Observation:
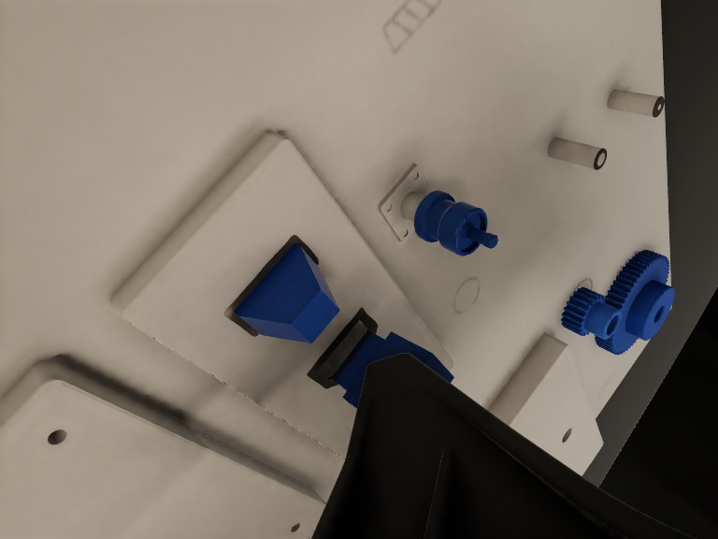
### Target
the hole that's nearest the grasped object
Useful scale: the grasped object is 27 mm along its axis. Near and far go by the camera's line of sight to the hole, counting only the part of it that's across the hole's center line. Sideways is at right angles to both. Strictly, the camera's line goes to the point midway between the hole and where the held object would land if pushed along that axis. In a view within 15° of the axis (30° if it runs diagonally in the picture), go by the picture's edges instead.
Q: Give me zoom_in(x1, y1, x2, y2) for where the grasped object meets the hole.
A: zoom_in(270, 280, 390, 400)
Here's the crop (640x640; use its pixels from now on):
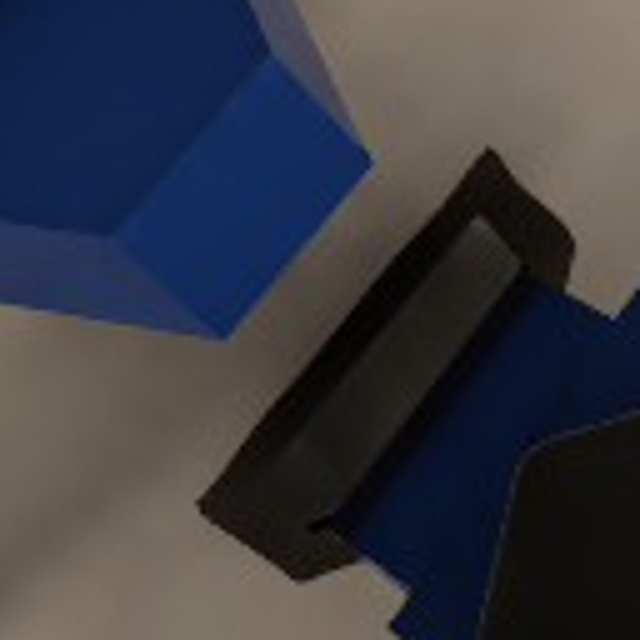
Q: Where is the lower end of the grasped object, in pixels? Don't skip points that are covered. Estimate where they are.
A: (465, 434)
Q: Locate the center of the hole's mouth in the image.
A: (412, 387)
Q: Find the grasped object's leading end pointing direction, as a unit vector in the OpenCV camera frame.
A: [-0.57, -0.22, 0.79]
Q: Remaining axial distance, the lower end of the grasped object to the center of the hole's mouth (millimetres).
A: 5 mm
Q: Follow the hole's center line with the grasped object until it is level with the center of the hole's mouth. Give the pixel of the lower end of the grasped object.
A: (408, 390)
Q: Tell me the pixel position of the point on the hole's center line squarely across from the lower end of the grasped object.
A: (469, 430)
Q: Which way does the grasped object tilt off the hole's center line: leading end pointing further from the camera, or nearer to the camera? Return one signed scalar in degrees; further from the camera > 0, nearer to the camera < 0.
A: 12
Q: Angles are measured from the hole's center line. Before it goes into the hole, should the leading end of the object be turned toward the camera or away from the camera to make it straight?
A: toward
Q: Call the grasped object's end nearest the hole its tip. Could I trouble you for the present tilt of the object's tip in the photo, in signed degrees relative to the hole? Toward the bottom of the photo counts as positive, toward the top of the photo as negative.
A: +3°
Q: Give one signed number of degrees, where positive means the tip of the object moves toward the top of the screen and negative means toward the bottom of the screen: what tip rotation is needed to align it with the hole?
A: 3
